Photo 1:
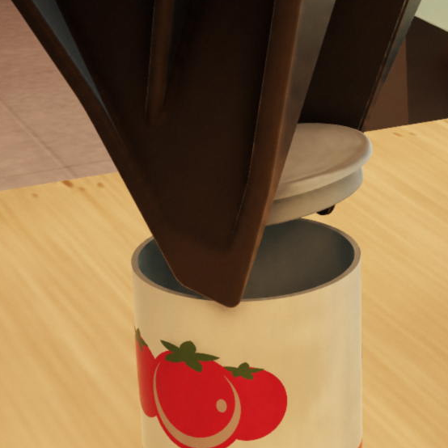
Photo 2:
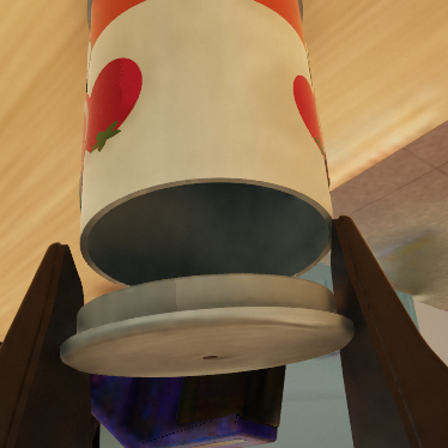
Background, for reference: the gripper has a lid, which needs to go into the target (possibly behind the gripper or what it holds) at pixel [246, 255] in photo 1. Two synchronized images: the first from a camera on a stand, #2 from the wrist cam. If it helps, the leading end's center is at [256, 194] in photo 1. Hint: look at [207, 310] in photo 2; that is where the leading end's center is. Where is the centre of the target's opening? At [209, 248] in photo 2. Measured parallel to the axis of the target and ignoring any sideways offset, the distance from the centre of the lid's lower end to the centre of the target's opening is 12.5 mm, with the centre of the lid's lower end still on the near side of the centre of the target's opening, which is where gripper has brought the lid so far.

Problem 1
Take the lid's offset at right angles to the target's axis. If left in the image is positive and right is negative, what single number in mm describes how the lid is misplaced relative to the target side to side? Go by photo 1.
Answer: -2.4 mm
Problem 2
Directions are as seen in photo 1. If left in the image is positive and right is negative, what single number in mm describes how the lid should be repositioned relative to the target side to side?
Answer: +2.4 mm
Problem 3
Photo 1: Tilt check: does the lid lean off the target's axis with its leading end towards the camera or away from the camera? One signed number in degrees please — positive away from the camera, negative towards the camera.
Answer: -3
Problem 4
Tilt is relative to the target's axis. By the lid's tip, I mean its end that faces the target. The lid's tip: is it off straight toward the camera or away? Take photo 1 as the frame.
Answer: Toward, by 3°.
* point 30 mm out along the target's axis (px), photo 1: [241, 106]
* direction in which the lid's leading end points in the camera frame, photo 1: [0.15, 0.94, 0.31]
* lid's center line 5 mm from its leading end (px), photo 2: [209, 341]
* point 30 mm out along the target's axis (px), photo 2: [219, 421]
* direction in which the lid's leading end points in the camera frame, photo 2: [-0.09, -0.94, 0.33]
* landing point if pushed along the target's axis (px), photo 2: [204, 243]
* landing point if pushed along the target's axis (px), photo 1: [258, 255]
